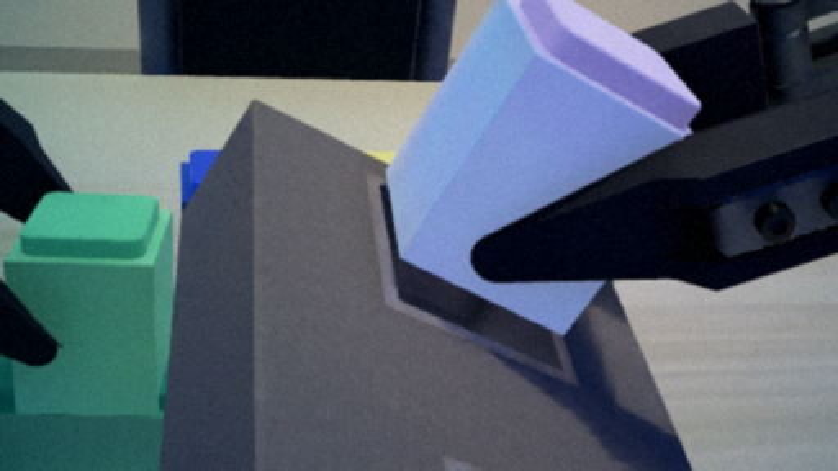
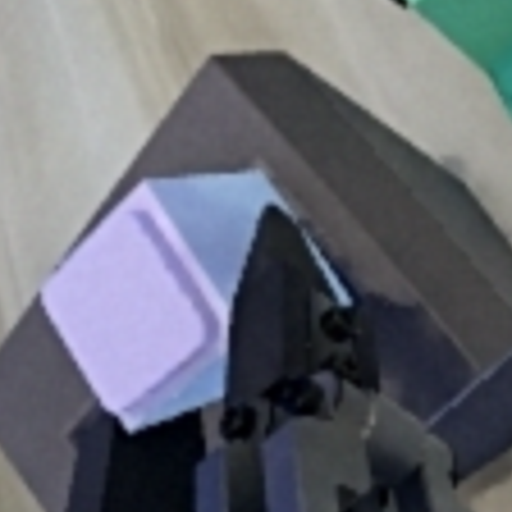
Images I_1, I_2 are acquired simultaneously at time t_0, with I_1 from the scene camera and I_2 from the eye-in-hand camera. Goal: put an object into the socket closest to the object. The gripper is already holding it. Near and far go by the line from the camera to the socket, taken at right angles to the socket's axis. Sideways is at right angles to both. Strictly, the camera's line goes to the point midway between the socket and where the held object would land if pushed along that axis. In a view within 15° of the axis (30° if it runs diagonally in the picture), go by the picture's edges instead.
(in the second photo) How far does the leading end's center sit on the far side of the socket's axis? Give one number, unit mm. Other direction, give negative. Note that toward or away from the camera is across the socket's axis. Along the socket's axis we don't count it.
-0.9
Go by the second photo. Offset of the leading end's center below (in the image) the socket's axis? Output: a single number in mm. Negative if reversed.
-2.3
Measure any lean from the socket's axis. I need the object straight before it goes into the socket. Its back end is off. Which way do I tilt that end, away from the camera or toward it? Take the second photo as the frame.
Away from the camera.
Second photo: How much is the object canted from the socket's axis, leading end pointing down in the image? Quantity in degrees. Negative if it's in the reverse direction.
3
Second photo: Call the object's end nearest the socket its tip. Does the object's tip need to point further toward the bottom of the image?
No
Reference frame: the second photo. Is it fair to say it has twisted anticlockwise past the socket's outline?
No
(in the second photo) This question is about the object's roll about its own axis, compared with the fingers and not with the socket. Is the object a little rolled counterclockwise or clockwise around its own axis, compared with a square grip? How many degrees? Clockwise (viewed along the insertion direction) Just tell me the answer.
1 degree clockwise
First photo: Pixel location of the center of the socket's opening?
(468, 274)
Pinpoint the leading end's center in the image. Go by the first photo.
(470, 249)
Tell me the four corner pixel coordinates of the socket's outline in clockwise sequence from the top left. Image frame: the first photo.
(378, 183), (524, 253), (564, 371), (398, 300)
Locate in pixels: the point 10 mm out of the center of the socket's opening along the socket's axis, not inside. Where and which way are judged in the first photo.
(501, 233)
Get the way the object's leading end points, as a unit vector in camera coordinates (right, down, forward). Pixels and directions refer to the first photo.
[-0.52, 0.77, 0.37]
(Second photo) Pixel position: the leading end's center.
(252, 282)
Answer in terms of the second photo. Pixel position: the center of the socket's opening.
(263, 290)
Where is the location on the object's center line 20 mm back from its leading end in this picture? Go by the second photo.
(196, 295)
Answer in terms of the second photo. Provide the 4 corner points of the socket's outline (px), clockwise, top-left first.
(259, 175), (365, 302), (266, 400), (172, 279)
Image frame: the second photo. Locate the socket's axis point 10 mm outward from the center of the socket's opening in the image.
(235, 301)
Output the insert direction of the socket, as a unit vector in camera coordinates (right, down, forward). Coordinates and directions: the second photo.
[0.64, -0.17, 0.75]
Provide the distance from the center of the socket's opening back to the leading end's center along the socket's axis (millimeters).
3.6
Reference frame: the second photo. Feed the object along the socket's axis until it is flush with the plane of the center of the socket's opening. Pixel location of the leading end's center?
(263, 278)
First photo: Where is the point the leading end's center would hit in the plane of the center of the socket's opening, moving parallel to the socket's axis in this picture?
(458, 264)
